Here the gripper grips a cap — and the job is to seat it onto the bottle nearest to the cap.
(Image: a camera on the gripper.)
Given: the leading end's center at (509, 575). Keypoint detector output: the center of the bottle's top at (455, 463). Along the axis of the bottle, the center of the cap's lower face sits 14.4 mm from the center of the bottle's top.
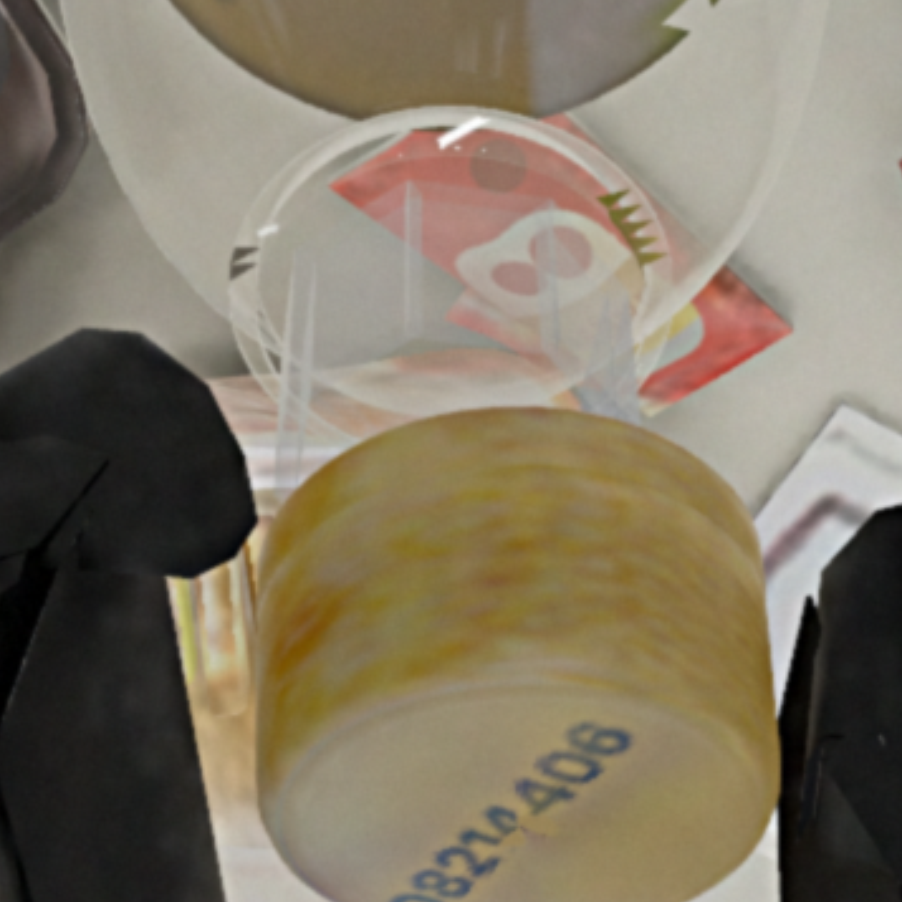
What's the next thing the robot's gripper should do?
Swing the cap's rear end 5° nearer to the camera, pivoting on its leading end. Move the cap 3.2 mm to the left and 4.7 mm further from the camera. Then slide it straight on.
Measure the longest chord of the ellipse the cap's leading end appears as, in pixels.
503
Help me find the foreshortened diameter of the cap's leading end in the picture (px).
316
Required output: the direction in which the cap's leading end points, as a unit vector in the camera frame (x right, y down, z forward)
[-0.03, -0.85, 0.52]
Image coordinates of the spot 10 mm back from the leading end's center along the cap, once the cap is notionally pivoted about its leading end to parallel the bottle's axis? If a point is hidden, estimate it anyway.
(512, 706)
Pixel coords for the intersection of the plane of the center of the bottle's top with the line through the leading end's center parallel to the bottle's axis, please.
(505, 407)
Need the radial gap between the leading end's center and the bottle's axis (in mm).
5.7
